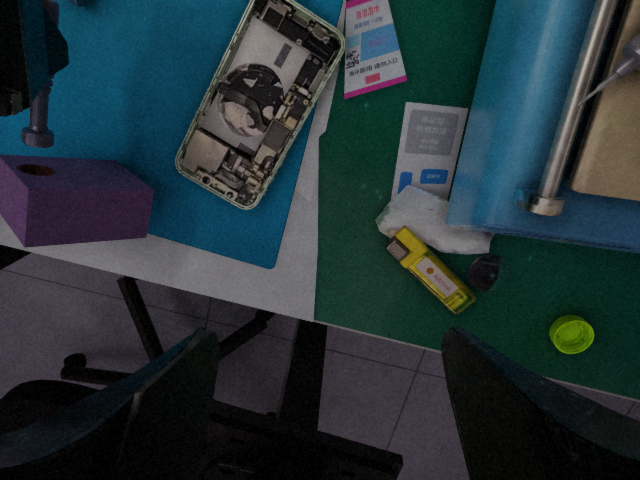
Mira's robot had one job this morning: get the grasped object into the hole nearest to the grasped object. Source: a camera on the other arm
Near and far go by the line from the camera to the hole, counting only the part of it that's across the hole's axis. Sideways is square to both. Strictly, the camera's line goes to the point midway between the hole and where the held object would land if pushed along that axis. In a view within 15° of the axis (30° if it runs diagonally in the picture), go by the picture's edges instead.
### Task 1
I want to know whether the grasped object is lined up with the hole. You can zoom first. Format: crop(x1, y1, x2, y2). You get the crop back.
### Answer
crop(0, 70, 110, 180)
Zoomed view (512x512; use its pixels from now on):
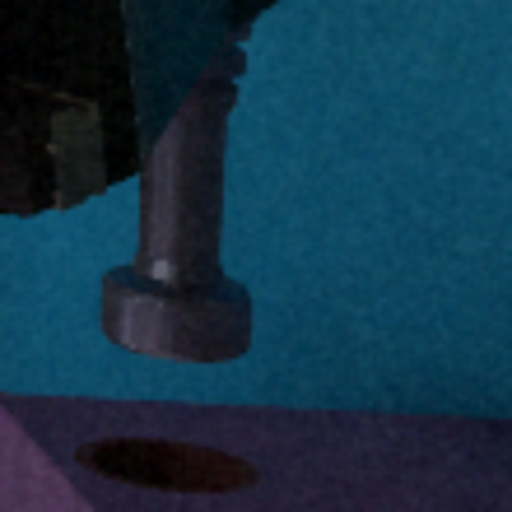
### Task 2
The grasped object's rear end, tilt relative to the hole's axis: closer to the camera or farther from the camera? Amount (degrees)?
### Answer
closer, 1°
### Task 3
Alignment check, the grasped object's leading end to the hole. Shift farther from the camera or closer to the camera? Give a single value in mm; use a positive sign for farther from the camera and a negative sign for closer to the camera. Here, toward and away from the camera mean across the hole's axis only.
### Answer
0.2
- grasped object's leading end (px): (176, 343)
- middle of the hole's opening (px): (168, 465)
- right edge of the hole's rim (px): (243, 474)
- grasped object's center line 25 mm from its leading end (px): (183, 156)
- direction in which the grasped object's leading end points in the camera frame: [-0.27, 0.89, 0.38]
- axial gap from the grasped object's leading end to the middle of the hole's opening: 17.4 mm
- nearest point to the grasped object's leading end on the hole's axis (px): (177, 342)
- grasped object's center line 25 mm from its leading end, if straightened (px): (189, 157)
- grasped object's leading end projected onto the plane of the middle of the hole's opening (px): (167, 465)
